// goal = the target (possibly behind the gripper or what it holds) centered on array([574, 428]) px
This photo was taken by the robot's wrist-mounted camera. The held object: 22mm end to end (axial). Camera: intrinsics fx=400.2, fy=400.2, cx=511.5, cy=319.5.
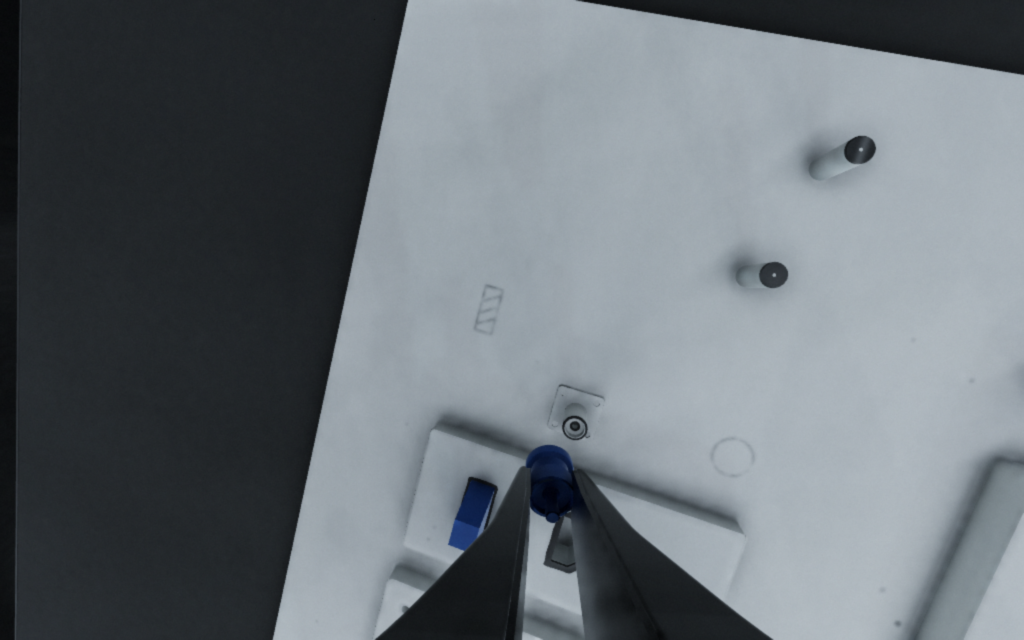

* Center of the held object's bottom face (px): (549, 464)
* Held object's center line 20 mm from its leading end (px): (552, 512)
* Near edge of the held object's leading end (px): (551, 444)
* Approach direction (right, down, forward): [0.17, -0.09, 0.98]
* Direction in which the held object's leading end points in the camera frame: [0.05, -0.26, 0.97]
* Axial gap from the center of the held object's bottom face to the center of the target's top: 14.4 mm
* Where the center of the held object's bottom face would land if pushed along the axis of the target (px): (552, 445)

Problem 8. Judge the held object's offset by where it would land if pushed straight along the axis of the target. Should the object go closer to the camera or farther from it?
Closer

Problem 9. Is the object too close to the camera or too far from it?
Too far

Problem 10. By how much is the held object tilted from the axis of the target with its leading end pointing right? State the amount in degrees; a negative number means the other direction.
-8

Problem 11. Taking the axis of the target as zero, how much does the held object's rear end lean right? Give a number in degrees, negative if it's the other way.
8

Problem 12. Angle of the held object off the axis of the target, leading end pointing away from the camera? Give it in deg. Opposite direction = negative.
-9

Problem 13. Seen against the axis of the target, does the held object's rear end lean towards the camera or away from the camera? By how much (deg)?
Away, 9 degrees
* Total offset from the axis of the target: 9.8 mm
